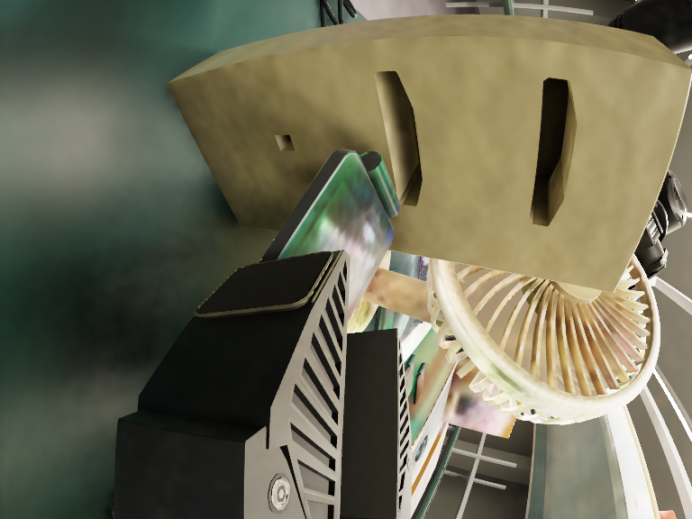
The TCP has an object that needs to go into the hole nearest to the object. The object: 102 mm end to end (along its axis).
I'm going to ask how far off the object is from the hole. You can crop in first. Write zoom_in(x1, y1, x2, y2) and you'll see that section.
zoom_in(210, 0, 550, 340)
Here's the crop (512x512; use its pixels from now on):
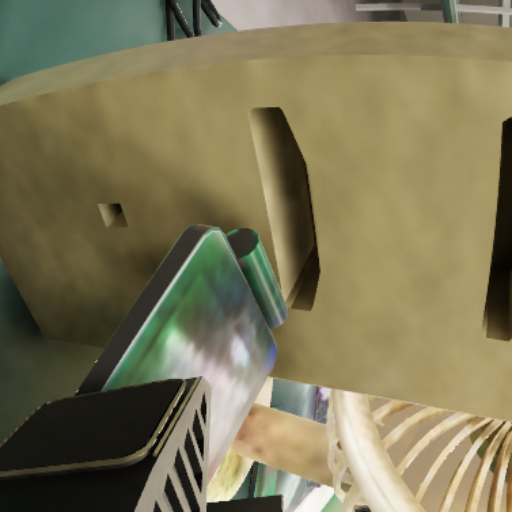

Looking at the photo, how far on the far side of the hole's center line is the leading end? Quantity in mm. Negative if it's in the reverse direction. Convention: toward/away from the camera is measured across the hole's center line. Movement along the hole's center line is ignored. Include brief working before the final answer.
Leading end at (264, 267), hole at (291, 219)
Gap along the axis ≈ 3.8 mm
Pushed straight in, it lands at (270, 257)
Its miss has a component of 43.6 px away from the camera
Scale that way ≈ 3.43 px/mm
Offset = 43.6 / 3.43 = 12.7 mm
Answer: +12.7

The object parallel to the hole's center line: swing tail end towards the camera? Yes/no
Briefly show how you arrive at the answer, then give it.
If it were straight, the object would be seen about 42° from end-on
It's seen about 61° from end-on
Its tail end leans 61 - 42 = 19° away from the camera, so its leading end points towards the camera
Answer: yes
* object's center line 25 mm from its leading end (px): (211, 356)
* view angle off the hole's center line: 36°
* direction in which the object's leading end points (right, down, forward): [0.49, -0.84, 0.25]
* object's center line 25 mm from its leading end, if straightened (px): (220, 340)
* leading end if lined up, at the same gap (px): (285, 228)
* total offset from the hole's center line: 12.7 mm
